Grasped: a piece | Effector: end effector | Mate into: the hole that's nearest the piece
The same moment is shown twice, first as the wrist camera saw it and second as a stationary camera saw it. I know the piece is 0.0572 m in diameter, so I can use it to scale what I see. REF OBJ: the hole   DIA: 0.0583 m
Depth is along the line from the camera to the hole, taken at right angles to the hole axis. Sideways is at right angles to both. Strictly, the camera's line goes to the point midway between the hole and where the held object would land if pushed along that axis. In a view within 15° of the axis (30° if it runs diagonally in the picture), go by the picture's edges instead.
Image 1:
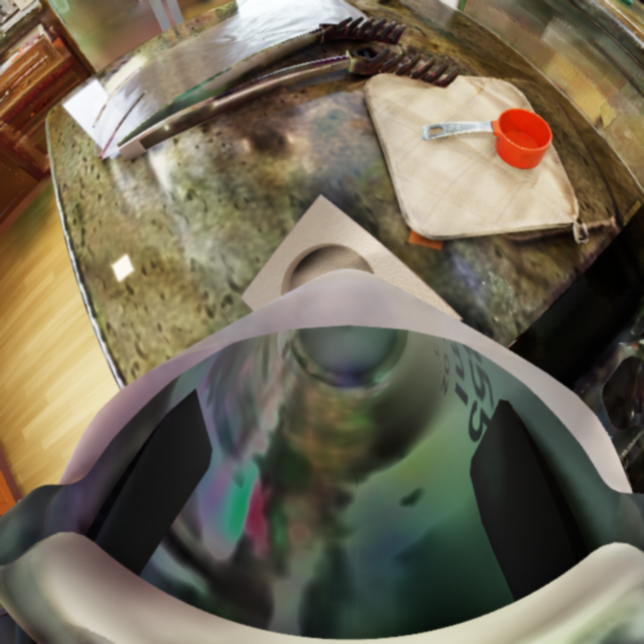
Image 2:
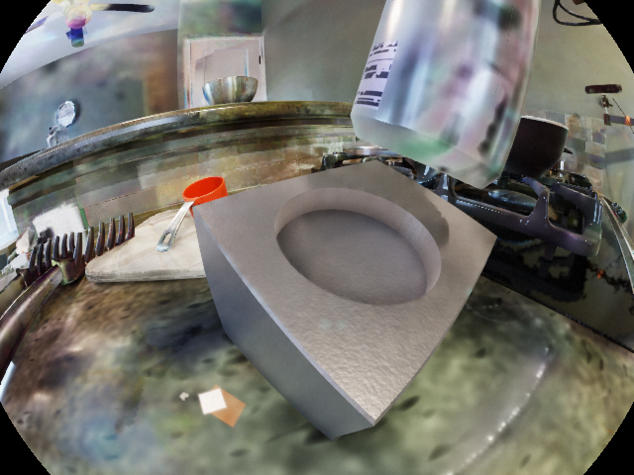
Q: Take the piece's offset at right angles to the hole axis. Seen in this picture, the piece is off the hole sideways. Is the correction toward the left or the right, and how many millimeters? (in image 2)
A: Toward the left, 9.5 mm

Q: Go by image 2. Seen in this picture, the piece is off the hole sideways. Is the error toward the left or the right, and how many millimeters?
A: Toward the right, 9.5 mm

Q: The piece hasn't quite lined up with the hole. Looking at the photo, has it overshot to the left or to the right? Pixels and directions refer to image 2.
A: It has overshot to the right.

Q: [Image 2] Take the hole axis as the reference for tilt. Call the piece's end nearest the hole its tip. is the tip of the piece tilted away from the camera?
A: no

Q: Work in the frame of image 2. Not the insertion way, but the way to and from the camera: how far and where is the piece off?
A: 21.5 mm too far from the camera

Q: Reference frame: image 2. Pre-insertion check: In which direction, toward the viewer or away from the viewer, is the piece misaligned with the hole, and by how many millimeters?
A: Away from the viewer, 21.5 mm

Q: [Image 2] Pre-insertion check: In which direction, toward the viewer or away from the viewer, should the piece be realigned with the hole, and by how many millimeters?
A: Toward the viewer, 21.5 mm
